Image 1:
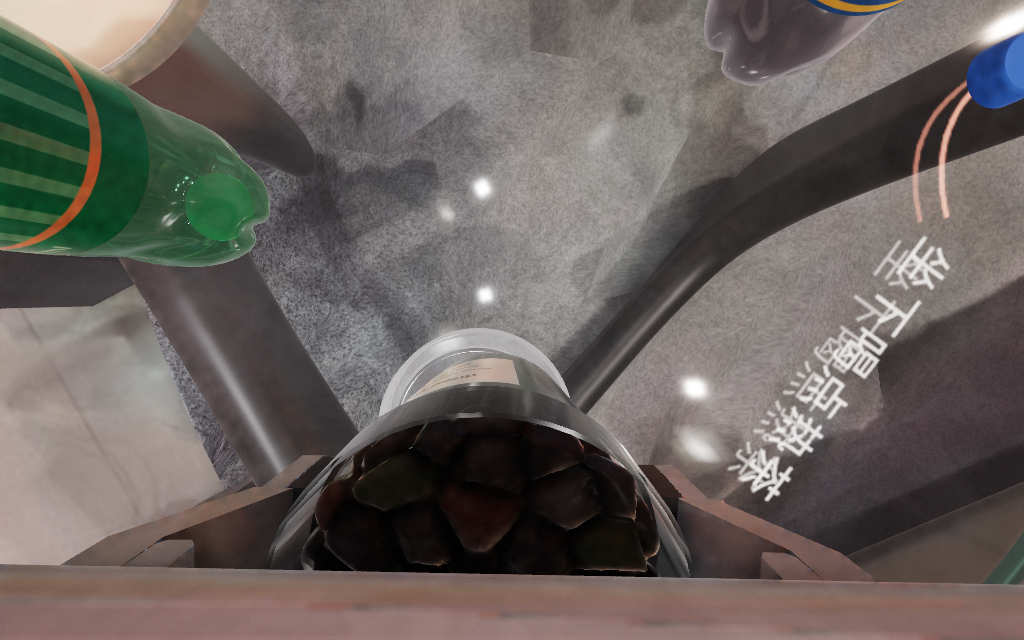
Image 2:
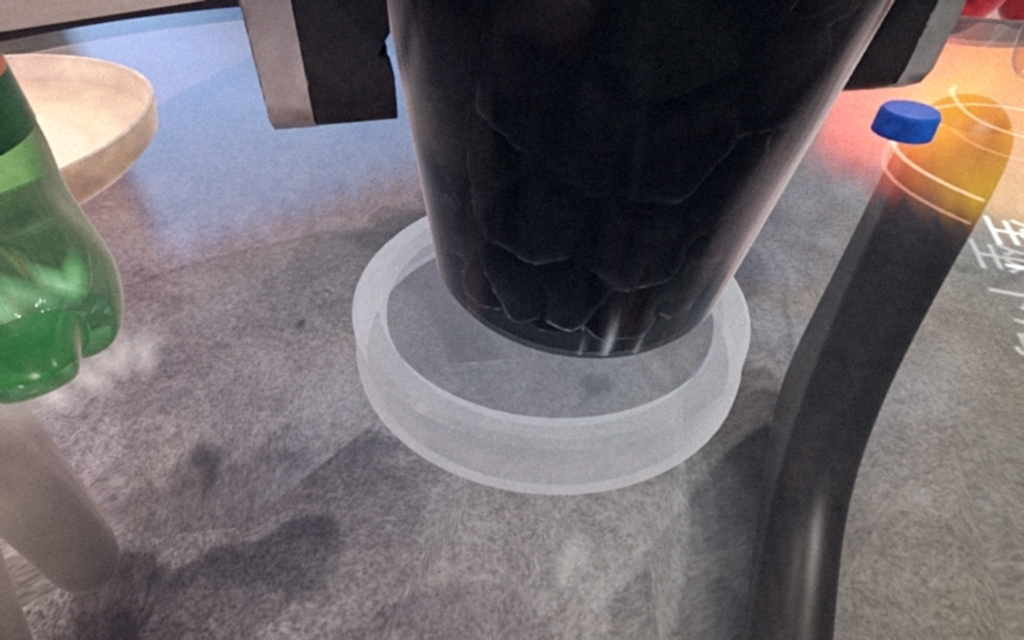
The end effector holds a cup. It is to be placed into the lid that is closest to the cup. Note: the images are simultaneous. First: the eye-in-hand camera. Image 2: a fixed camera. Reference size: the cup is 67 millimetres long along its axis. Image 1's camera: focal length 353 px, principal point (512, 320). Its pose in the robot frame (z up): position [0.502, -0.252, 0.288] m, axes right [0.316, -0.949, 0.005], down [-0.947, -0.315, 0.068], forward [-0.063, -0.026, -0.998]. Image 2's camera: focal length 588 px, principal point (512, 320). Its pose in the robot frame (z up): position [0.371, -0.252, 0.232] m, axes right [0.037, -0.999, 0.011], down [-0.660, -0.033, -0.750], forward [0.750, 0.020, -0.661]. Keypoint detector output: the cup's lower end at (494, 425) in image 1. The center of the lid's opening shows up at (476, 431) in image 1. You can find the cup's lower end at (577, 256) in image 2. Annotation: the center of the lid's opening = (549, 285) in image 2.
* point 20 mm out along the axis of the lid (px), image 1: (469, 458)
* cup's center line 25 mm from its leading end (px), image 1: (491, 465)
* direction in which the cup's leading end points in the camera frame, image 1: [-0.02, -0.14, 0.99]
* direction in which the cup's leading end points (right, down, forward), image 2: [-0.05, 0.70, 0.71]
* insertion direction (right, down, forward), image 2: [-0.01, 0.75, 0.66]
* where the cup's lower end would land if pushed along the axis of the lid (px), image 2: (576, 268)
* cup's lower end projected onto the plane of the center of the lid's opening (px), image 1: (494, 422)
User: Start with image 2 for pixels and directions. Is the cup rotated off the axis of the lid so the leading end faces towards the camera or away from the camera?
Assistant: away
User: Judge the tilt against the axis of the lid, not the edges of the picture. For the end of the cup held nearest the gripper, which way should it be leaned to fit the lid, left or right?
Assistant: left
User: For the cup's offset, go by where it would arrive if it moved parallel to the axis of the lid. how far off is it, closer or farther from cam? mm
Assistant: farther, 5.7 mm
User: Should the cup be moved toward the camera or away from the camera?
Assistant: toward the camera
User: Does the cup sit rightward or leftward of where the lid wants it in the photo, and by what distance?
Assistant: Rightward, 4.5 mm
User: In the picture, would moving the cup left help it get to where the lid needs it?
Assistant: Yes
